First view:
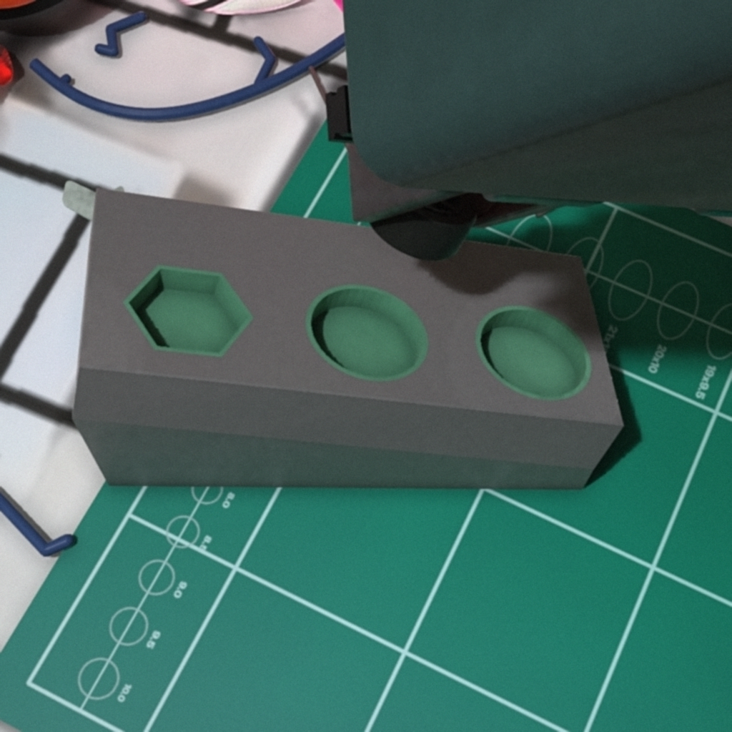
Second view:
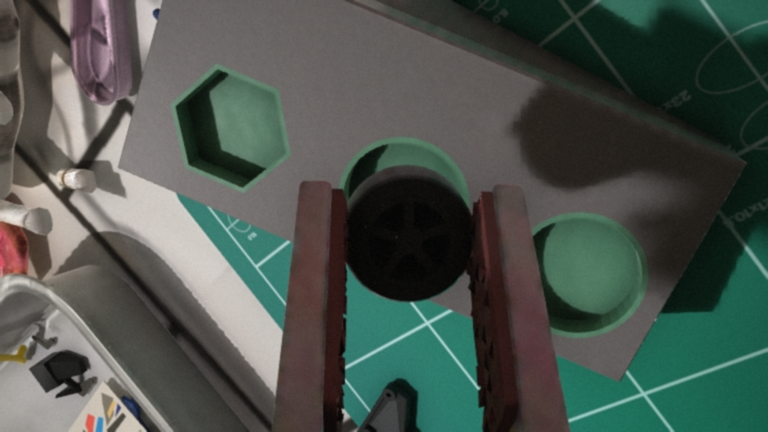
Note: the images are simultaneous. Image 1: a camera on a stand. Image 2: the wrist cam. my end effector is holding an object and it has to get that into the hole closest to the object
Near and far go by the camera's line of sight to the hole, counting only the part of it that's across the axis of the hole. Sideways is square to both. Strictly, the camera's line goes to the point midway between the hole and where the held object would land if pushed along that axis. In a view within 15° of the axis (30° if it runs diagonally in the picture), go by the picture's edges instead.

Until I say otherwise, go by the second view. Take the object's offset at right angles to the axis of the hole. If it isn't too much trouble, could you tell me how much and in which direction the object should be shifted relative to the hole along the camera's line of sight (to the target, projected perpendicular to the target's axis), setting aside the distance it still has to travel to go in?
6.1 mm away from the camera

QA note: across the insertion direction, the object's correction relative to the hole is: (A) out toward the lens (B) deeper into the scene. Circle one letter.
B

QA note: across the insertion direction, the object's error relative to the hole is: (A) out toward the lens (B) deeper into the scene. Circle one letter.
A

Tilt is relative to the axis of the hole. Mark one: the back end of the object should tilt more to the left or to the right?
left

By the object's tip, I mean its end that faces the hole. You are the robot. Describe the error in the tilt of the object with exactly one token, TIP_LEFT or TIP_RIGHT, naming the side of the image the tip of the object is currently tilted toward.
TIP_LEFT

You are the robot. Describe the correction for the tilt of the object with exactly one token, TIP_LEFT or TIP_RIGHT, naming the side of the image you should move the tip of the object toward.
TIP_RIGHT

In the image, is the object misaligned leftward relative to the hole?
No

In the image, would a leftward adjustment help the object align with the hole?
Yes

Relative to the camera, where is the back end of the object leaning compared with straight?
Toward the camera

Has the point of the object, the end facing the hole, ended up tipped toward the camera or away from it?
Away from it
